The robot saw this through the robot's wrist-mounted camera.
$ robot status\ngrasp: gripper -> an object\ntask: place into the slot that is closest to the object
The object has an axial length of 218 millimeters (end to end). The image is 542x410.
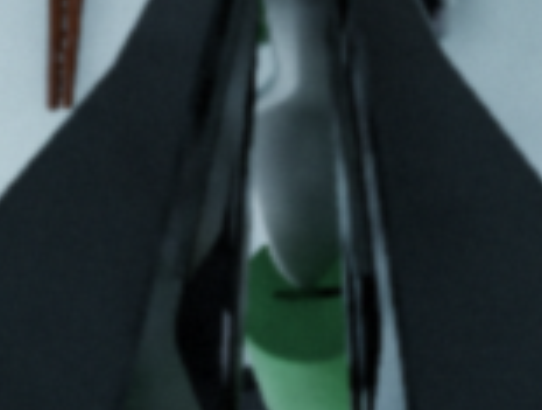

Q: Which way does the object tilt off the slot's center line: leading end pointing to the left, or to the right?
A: left

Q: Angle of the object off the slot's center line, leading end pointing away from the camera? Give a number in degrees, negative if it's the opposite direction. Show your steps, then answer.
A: If it were straight, the object would be seen about 29° from end-on
It's seen about 16° from end-on
Its rear end leans 29 - 16 = 13° nearer to the camera, so its leading end points further from the camera
Answer: 13

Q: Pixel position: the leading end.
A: (308, 286)

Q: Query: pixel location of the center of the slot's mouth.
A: (310, 293)

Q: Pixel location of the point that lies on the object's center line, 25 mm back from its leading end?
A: (305, 254)

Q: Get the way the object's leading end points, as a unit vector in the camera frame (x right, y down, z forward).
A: [0.06, 0.53, 0.85]

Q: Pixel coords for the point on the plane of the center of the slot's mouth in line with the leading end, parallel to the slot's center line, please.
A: (309, 293)

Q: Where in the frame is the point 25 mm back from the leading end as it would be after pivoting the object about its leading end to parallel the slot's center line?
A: (296, 230)
